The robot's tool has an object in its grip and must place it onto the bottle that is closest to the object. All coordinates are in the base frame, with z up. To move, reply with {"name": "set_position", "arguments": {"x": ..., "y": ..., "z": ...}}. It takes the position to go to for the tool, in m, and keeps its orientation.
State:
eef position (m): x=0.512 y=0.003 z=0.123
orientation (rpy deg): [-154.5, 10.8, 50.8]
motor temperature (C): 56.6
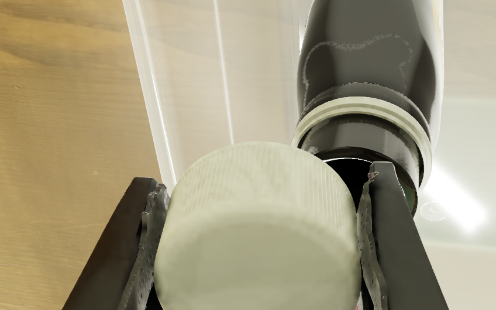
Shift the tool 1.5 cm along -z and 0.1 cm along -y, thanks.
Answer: {"name": "set_position", "arguments": {"x": 0.512, "y": 0.002, "z": 0.108}}
